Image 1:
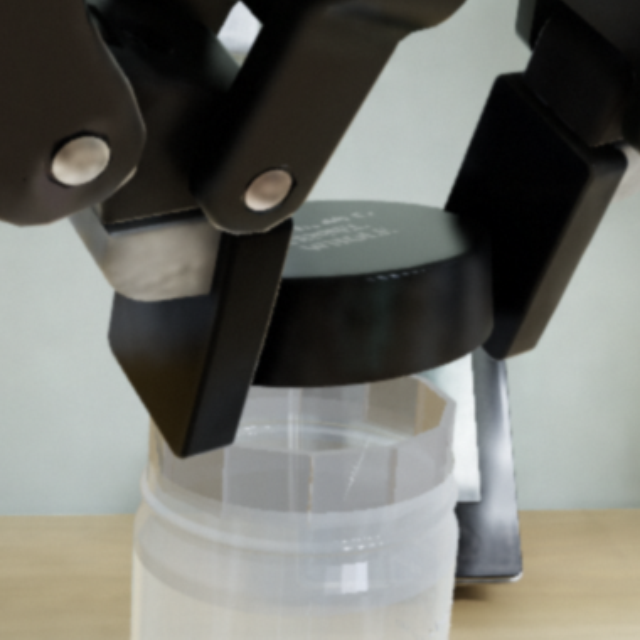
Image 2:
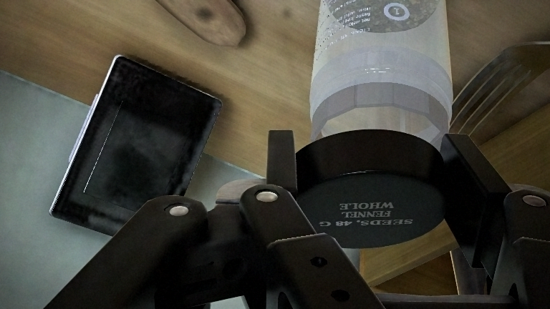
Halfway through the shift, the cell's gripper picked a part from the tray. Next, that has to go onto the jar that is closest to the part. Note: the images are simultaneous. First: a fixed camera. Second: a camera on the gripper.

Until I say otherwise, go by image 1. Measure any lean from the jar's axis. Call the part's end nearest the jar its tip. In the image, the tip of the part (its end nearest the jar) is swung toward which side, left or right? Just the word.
right
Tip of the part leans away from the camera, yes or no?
Yes
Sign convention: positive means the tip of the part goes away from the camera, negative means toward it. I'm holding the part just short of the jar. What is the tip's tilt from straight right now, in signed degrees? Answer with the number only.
2
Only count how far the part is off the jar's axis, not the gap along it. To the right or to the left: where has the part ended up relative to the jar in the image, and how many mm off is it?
To the right, 1.7 mm
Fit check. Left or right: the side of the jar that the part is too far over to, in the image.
Right
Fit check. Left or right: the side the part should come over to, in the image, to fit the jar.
Left
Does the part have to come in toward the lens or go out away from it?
in
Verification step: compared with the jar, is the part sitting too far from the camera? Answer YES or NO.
YES
